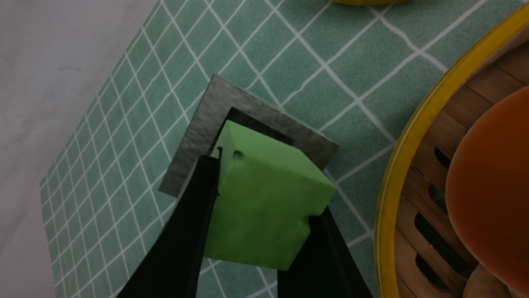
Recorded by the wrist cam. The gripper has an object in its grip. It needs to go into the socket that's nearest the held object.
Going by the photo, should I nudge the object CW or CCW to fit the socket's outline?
Nudge it 4° CW.
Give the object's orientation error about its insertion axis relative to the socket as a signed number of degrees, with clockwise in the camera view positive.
-4°
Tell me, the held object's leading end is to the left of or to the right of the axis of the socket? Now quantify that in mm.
1 mm left
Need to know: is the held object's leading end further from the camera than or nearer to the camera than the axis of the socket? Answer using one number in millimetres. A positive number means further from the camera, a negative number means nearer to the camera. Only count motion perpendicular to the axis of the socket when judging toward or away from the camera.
-2
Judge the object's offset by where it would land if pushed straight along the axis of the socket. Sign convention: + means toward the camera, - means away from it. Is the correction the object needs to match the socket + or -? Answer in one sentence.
The correction is -.
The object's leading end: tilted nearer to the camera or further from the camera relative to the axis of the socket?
nearer
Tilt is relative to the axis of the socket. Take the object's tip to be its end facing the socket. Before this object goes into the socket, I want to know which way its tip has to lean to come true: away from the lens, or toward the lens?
Away from the lens
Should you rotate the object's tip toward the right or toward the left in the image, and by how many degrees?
Toward the right, 7°
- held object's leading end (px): (248,171)
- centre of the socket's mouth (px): (247,155)
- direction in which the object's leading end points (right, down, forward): [-0.24, -0.37, 0.90]
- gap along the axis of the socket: 24 mm
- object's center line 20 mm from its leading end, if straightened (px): (251,196)
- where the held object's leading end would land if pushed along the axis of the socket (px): (245,152)
